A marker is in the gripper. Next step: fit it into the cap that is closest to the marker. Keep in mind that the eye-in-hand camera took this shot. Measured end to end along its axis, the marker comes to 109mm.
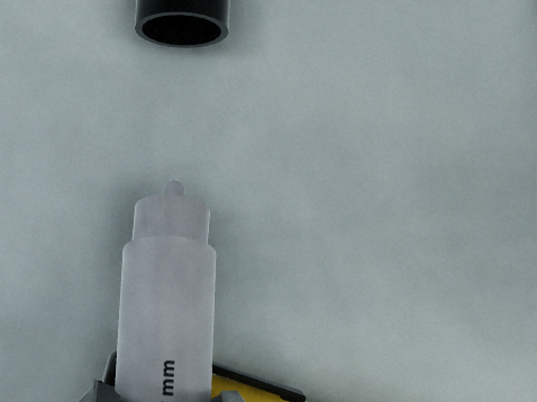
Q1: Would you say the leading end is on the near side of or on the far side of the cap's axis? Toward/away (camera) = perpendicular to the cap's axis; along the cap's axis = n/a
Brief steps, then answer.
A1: Leading end at (174, 180), cap at (181, 30)
Gap along the axis ≈ 27.5 mm
Pushed straight in, it lands at (182, 24)
Its miss has a component of 6.8 px to the near side
Scale that way ≈ 2.2 px/mm
Offset = 6.8 / 2.2 = 3.1 mm
=> near side
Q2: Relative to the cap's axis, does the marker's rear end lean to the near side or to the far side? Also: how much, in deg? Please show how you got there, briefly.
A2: If it were straight, the marker would be seen about 78° from end-on
It's seen about 66° from end-on
Its rear end leans 78 - 66 = 12° to the near side, so its leading end points to the far side
=> near side, 12 deg
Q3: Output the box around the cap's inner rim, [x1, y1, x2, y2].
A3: [142, 14, 221, 45]
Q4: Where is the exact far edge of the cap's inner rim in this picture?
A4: (180, 45)
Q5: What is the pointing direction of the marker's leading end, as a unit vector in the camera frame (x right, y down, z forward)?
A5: [0.05, -0.96, 0.26]
